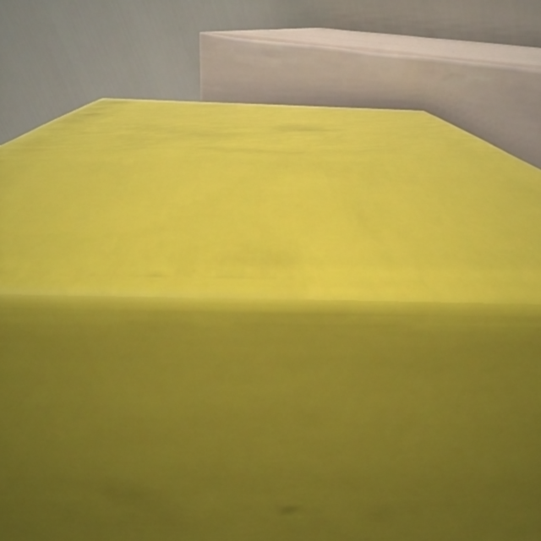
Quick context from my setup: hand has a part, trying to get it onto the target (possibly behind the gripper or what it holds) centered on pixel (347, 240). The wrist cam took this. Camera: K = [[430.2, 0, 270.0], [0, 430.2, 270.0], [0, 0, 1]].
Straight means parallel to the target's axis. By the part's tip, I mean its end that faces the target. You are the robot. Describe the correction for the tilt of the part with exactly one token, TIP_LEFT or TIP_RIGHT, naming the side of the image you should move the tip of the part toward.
TIP_RIGHT
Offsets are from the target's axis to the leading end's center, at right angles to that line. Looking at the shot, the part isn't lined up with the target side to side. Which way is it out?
Left
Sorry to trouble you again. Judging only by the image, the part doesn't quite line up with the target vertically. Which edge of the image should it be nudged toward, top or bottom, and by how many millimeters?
Bottom, 2.2 mm
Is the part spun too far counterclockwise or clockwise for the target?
Counterclockwise
